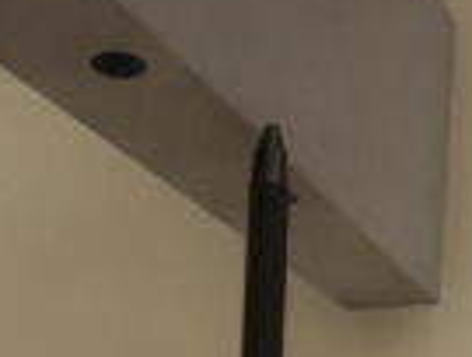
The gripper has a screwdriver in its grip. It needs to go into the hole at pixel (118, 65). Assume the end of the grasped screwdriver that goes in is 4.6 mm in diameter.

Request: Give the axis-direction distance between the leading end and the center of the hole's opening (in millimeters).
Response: 1.0 mm
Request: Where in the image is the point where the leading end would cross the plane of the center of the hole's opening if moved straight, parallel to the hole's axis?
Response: (272, 117)
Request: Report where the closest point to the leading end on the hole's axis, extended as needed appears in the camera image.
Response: (118, 75)
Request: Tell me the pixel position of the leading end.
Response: (272, 126)
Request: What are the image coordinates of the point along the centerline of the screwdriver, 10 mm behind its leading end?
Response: (267, 218)
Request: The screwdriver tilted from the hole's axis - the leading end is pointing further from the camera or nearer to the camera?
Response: Further
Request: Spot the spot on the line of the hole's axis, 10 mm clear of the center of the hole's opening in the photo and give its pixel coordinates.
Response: (114, 170)
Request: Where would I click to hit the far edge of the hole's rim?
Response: (120, 78)
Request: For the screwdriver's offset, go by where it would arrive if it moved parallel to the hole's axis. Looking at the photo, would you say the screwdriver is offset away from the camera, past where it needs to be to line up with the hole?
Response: Yes
